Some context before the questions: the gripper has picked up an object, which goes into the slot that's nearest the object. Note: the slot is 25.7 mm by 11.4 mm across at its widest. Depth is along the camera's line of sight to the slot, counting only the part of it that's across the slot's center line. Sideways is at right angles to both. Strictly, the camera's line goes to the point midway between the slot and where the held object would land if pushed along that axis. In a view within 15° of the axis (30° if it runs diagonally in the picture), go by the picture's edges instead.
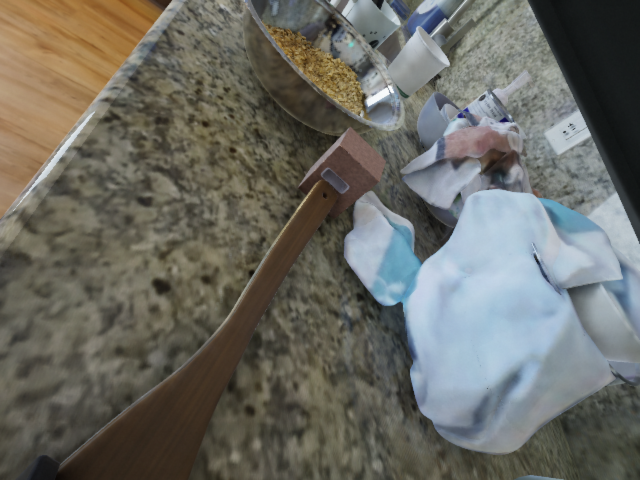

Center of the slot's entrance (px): (335, 181)
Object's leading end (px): (328, 188)
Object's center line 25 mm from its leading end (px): (319, 201)
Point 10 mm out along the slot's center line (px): (332, 186)
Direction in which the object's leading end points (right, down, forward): [0.35, -0.60, 0.72]
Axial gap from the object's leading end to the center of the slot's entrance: 1.9 mm
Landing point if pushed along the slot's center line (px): (328, 187)
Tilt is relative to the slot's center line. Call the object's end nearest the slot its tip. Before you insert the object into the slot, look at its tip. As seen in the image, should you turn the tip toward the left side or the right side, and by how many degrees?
The left side, 3.8 degrees
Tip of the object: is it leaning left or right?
Right.
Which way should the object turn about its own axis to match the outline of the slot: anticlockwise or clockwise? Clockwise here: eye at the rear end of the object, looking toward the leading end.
Anticlockwise
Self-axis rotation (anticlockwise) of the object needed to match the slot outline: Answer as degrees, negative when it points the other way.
+8.1
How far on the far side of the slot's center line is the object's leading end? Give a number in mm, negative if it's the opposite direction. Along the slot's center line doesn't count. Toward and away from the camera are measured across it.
+9.3
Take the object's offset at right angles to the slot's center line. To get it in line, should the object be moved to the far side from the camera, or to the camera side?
To the camera side, 9.3 mm.
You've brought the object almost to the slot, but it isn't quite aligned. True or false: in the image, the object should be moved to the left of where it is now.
False
